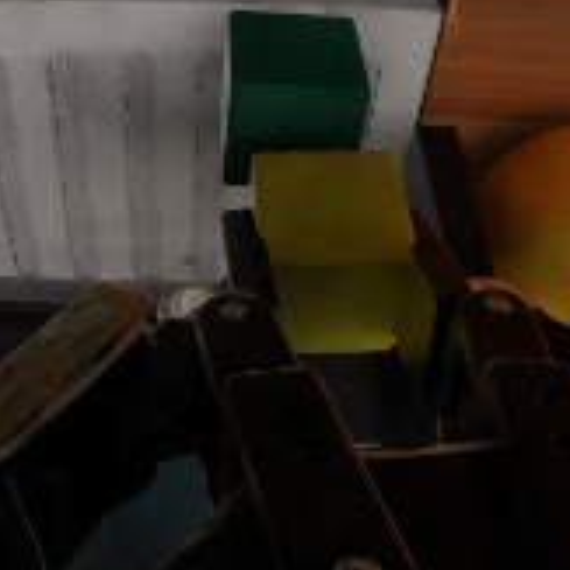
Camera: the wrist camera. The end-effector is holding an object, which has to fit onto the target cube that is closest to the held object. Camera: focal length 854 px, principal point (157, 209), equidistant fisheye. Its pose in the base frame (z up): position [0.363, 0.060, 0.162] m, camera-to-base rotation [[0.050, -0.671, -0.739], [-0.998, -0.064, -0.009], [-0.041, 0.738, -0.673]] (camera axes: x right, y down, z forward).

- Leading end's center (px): (317, 199)
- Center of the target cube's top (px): (295, 144)
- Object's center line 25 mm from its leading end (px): (331, 295)
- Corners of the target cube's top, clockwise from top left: (232, 87), (375, 96), (350, 194), (221, 188)
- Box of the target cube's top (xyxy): [221, 87, 375, 194]
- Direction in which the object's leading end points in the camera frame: [0.01, -0.74, 0.67]
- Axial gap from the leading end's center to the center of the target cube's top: 10.8 mm
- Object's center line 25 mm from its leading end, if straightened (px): (327, 294)
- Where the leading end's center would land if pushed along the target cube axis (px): (312, 163)
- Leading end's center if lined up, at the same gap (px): (299, 180)

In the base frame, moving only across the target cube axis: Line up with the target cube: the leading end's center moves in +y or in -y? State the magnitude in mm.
+y, 4.8 mm

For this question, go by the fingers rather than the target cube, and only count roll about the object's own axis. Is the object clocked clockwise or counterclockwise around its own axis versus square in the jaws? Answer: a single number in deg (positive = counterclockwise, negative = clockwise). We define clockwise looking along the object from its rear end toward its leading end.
+1

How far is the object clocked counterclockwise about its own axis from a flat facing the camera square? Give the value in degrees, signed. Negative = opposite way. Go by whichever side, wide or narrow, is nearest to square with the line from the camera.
-12

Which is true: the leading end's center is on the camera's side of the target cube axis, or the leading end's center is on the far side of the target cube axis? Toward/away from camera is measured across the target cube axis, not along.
Far side

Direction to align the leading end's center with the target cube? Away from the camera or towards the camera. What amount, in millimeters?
Towards, 6.3 mm

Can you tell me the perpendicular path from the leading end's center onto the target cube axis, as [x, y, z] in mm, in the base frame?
[5.3, 4.8, 0.0]

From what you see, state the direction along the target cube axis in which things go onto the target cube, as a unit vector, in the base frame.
[0.00, 0.00, -1.00]
